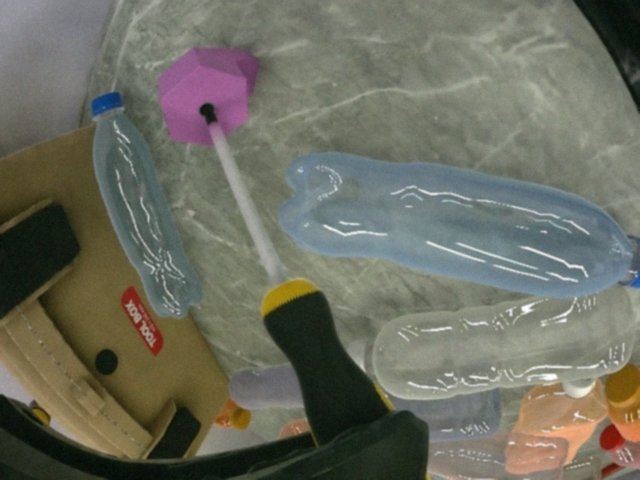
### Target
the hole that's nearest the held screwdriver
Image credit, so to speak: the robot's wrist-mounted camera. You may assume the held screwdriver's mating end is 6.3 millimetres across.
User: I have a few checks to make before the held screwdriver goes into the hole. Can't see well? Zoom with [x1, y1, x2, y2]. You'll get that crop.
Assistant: [150, 70, 250, 170]
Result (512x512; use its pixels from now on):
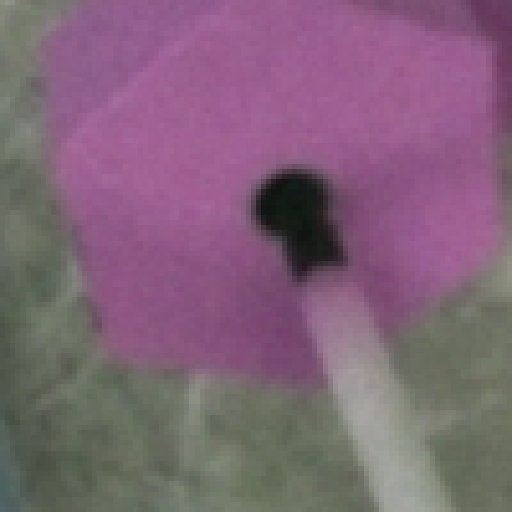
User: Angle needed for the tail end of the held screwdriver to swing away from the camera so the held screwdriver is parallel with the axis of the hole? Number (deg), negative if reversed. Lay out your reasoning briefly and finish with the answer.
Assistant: If it were straight, the held screwdriver would be seen about 32° from end-on
It's seen about 38° from end-on
Its tail end leans 38 - 32 = 6° away from the camera, so its leading end points toward the camera
Answer: -6
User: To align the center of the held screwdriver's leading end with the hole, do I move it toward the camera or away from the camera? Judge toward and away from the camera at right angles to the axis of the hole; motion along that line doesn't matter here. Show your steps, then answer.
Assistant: Leading end at (300, 217), hole at (291, 203)
Gap along the axis ≈ 0.1 mm
Pushed straight in, it lands at (300, 217)
Its miss has a component of 16.1 px away from the camera
Scale that way ≈ 8.25 px/mm
Offset = 16.1 / 8.25 = 2.0 mm
Answer: Toward
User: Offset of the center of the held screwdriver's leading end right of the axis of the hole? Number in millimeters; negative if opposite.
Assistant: 0.4
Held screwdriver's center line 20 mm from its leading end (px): (348, 340)
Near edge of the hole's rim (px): (280, 174)
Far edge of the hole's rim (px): (301, 231)
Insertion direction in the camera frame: [-0.44, -0.78, 0.44]
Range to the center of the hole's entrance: 15.6 cm
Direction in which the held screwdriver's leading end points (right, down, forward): [-0.45, -0.82, 0.35]
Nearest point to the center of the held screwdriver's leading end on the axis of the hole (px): (291, 204)
